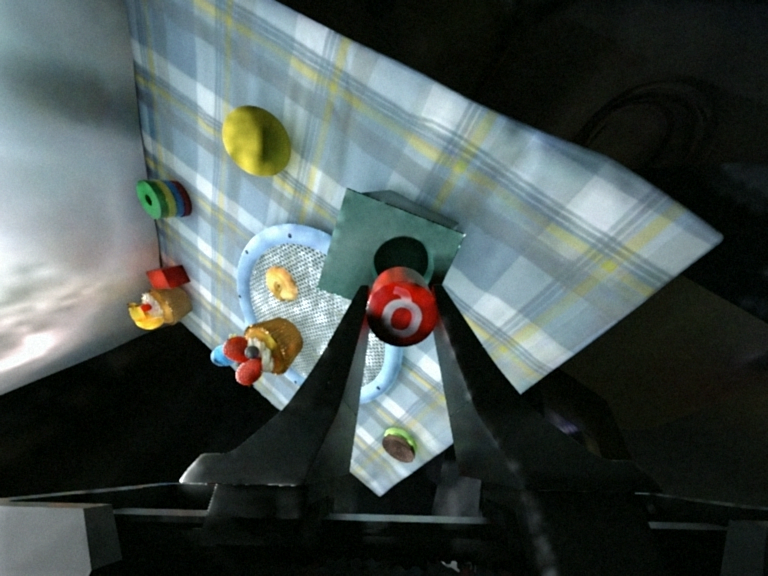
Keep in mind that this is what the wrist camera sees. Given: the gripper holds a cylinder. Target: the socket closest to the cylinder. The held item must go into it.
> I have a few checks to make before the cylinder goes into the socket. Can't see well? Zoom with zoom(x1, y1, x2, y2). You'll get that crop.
zoom(290, 180, 490, 380)
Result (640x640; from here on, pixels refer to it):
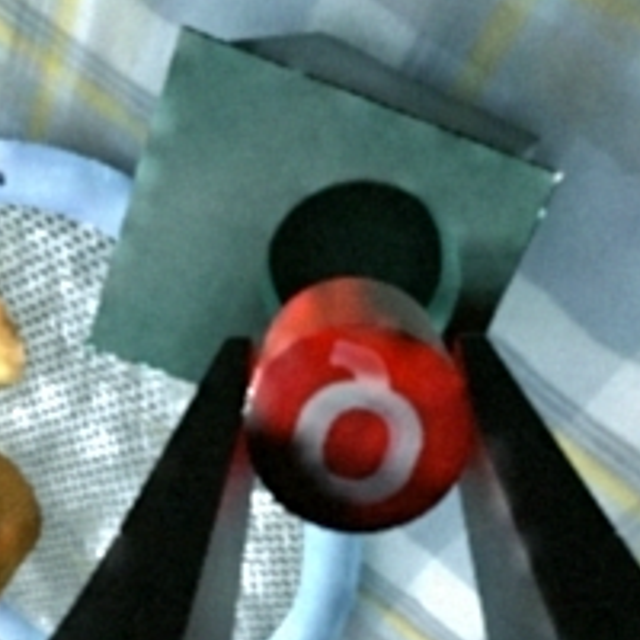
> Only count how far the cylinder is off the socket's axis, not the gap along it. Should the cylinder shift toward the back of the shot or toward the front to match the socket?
Toward the front
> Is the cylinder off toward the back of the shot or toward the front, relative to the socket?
Toward the back
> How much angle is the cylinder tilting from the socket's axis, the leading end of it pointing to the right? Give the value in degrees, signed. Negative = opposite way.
1
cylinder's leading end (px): (352, 364)
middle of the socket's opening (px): (360, 280)
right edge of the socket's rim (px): (458, 261)
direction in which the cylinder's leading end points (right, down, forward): [0.04, -0.29, 0.96]
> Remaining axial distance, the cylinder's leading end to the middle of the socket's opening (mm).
Unclear when looking along the axis: about 1 to 15 mm. A side view would help.
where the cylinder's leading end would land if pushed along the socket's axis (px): (351, 357)
